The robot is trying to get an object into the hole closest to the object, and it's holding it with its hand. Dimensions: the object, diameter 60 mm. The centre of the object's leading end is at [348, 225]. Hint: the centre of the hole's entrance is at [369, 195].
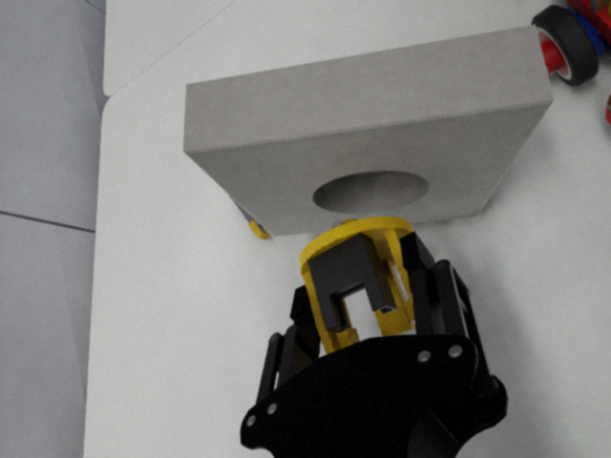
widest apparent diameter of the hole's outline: 117 px
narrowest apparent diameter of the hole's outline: 41 px
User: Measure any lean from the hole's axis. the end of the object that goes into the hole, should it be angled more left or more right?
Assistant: right
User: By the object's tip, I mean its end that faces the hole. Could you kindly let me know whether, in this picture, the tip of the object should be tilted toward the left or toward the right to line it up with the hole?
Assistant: The tip should be tilted toward the right.
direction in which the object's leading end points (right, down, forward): [-0.23, -0.85, 0.47]
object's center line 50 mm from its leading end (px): [378, 316]
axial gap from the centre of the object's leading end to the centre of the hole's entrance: 16.8 mm
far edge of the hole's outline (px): [370, 213]
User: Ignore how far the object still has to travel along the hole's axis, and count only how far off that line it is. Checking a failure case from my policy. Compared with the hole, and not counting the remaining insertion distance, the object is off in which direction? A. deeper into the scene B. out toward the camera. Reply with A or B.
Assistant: B
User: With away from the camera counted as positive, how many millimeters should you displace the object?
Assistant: 3.6 mm
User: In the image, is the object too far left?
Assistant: Yes
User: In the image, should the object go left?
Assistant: No
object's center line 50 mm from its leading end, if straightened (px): [355, 322]
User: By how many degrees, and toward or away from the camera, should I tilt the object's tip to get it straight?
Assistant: 10 degrees, toward the camera.
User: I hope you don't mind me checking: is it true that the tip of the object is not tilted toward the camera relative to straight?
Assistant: Yes
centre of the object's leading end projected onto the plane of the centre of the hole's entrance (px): [345, 194]
